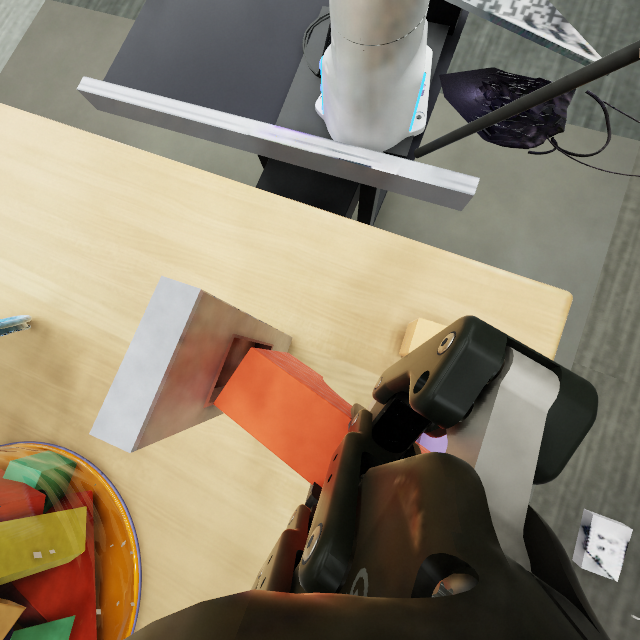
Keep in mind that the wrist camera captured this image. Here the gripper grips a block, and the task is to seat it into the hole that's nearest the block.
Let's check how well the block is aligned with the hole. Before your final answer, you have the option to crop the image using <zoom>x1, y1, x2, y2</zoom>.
<zoom>160, 250, 410, 500</zoom>
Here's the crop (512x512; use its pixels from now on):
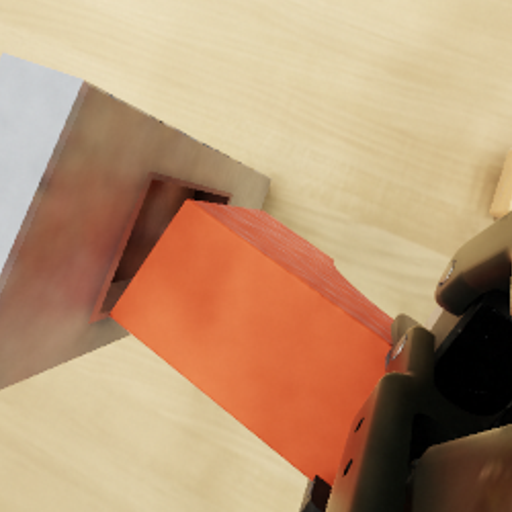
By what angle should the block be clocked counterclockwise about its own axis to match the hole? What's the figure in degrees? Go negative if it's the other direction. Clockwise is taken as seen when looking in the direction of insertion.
-2
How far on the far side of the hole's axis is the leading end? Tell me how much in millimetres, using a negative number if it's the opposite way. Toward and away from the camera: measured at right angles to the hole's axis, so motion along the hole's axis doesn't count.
0
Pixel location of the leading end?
(202, 251)
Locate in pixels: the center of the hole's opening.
(178, 242)
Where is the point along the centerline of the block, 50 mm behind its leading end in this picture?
(325, 342)
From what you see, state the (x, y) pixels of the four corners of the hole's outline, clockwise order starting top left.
(152, 178), (229, 197), (196, 285), (98, 314)
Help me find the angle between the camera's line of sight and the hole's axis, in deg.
70°
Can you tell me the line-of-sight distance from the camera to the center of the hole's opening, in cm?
18.1 cm
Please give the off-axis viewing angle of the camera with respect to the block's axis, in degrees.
73°
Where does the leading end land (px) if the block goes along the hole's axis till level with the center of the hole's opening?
(178, 242)
